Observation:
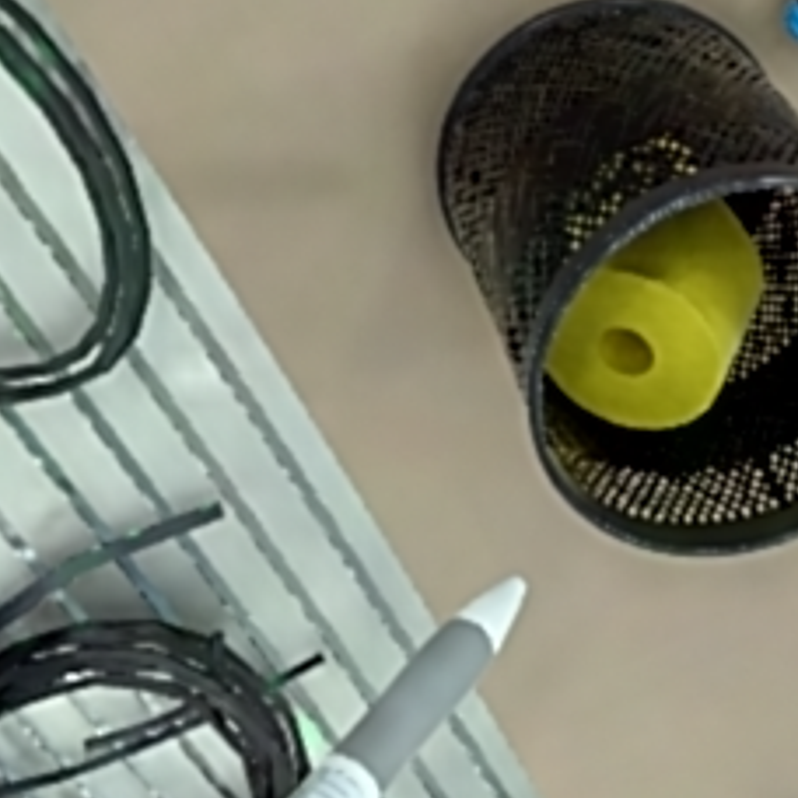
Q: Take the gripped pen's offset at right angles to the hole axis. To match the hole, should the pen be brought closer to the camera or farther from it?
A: Farther
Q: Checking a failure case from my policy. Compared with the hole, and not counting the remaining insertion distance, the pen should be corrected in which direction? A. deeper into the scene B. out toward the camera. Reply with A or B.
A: A
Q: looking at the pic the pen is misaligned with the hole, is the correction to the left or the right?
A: to the left
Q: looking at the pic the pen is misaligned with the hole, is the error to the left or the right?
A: to the right
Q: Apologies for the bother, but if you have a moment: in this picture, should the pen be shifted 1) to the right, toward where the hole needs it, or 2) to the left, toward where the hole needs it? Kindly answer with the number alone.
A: 2
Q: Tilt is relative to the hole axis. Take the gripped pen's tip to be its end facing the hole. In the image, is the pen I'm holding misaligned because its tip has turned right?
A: Yes
